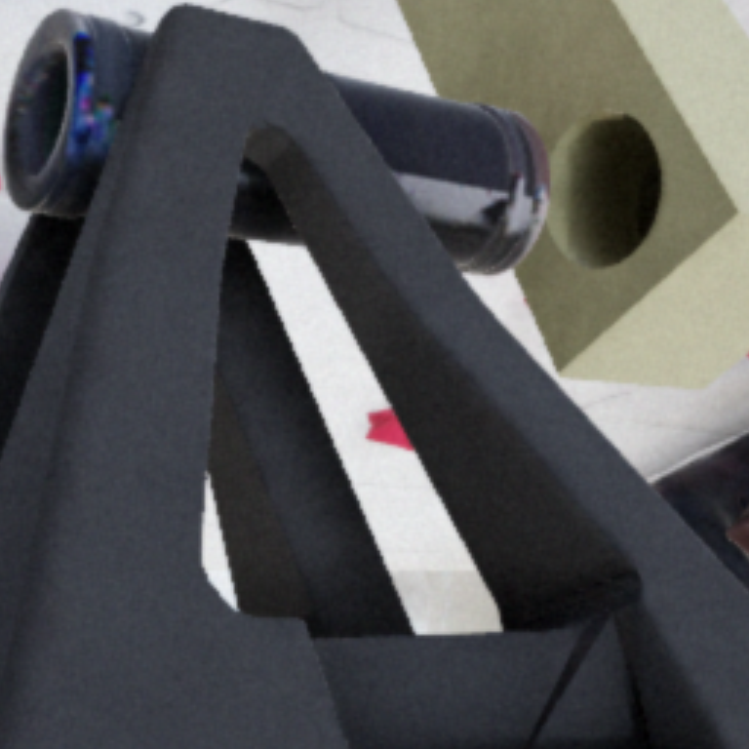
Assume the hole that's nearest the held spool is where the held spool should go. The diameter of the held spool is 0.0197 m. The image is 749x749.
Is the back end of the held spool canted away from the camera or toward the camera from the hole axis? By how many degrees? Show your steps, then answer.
If it were straight, the held spool would be seen about 49° from end-on
It's seen about 50° from end-on
Its back end leans 50 - 49 = 1° away from the camera, so its leading end points toward the camera
Answer: away, 1°

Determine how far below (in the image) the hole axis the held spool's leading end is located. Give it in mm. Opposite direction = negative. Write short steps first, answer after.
Leading end at (493, 192), hole at (599, 188)
Gap along the axis ≈ 20.6 mm
Pushed straight in, it lands at (615, 214)
Its miss has a component of 22.8 px down in the image
Scale that way ≈ 7.85 px/mm
Offset = 22.8 / 7.85 = 2.9 mm
Answer: 2.9

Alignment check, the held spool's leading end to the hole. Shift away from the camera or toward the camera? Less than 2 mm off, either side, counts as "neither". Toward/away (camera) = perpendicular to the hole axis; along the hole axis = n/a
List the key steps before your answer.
Leading end at (493, 192), hole at (599, 188)
Gap along the axis ≈ 20.6 mm
Pushed straight in, it lands at (615, 214)
Its miss has a component of 20.4 px toward the camera
Scale that way ≈ 5.8 px/mm
Offset = 20.4 / 5.8 = 3.5 mm
Answer: away

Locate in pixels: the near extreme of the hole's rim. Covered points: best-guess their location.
(660, 199)

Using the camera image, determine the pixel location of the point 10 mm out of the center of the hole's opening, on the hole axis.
(542, 177)

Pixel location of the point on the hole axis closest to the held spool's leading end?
(479, 164)
